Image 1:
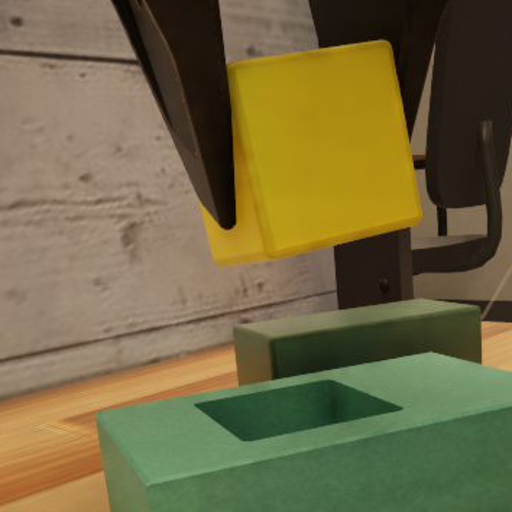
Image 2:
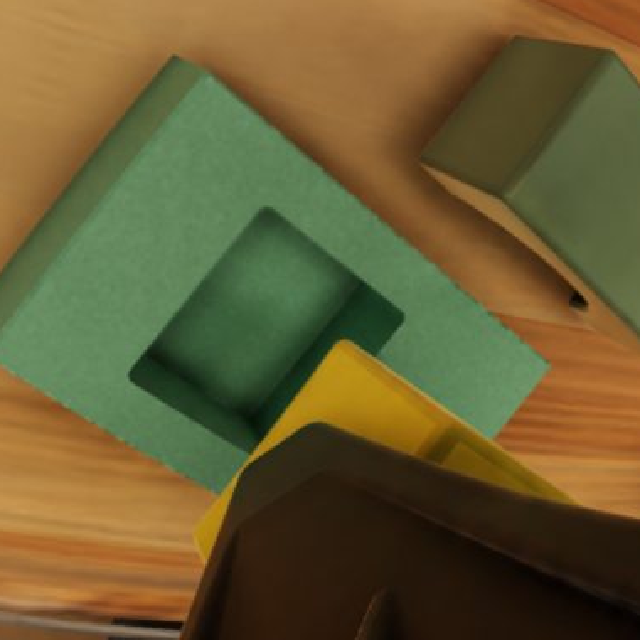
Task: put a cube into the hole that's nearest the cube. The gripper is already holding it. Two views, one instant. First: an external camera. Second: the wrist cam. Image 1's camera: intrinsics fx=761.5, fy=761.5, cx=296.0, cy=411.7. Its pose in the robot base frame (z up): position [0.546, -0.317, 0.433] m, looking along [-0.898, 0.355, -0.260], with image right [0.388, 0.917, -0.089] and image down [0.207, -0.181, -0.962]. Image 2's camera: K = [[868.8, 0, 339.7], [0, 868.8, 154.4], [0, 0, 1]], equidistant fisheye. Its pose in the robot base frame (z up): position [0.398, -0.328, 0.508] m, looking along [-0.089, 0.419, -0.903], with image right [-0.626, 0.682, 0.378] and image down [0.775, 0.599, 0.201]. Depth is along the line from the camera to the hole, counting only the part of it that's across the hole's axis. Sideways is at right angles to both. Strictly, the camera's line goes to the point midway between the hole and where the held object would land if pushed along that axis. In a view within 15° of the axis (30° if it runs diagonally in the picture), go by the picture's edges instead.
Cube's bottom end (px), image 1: [313, 247]
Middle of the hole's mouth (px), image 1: [292, 406]
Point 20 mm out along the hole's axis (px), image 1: [283, 301]
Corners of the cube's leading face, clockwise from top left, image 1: [213, 269], [346, 236], [427, 222], [269, 261]
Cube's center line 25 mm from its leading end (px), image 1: [281, 100]
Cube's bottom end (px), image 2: [350, 489]
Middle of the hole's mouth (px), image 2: [272, 347]
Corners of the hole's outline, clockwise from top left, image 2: [265, 202], [408, 315], [279, 472], [124, 377]
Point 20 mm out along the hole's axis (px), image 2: [321, 408]
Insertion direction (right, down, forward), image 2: [-0.38, -0.20, 0.90]
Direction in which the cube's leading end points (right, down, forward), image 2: [-0.34, -0.07, 0.94]
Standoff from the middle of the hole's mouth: 29 mm
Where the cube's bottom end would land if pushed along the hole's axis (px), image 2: [274, 387]
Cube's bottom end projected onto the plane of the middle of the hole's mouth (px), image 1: [326, 407]

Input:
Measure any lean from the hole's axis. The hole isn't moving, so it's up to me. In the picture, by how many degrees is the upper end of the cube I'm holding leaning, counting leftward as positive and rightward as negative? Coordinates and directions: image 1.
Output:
8°

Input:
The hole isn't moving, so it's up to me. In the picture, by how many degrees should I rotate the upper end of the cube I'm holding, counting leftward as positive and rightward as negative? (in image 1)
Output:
-8°

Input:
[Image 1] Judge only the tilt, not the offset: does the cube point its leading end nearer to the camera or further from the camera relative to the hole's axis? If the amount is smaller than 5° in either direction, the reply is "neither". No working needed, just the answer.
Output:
neither

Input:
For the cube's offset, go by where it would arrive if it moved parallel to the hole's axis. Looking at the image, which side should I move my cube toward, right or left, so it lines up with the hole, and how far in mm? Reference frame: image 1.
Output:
Left, 6 mm

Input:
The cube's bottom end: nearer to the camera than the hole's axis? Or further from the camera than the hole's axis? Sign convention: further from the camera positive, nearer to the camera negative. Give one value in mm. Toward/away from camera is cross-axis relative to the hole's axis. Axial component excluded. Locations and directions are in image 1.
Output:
-3
